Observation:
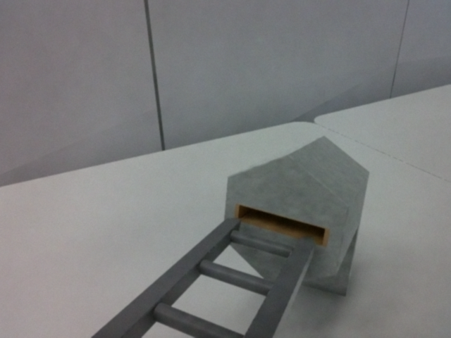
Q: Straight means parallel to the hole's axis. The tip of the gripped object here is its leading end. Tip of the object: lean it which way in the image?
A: Right
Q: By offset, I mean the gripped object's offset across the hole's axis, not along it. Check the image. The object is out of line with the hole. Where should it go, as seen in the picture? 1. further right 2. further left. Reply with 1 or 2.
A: 1
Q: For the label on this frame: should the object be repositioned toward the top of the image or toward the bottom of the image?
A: Top
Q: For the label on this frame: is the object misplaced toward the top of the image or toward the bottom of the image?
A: Bottom
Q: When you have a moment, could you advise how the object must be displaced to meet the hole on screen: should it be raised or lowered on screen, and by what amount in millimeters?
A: Raised, 2 mm
